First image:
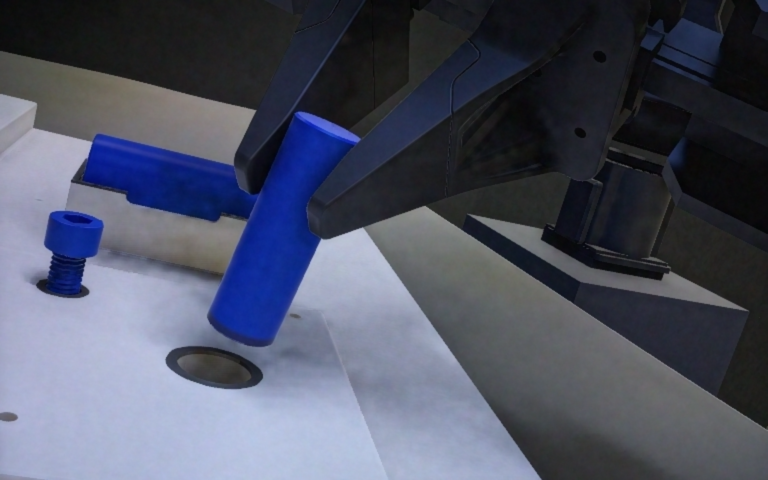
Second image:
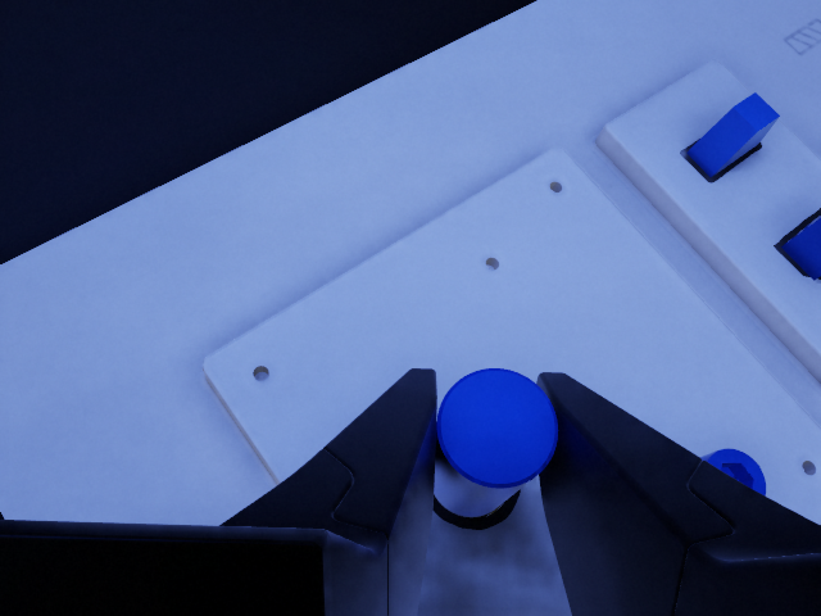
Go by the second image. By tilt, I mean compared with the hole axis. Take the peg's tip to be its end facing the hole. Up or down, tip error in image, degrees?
Up 3°
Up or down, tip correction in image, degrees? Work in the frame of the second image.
Down 3°
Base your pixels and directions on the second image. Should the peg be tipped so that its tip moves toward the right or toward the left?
Its tip should move toward the left.
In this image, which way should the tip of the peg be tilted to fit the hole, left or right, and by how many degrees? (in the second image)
Left, 9 degrees
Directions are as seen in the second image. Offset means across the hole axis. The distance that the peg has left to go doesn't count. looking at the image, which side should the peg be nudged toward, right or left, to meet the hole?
right
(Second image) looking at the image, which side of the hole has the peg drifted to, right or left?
left
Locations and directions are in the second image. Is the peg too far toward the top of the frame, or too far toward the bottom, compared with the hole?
Too far toward the bottom
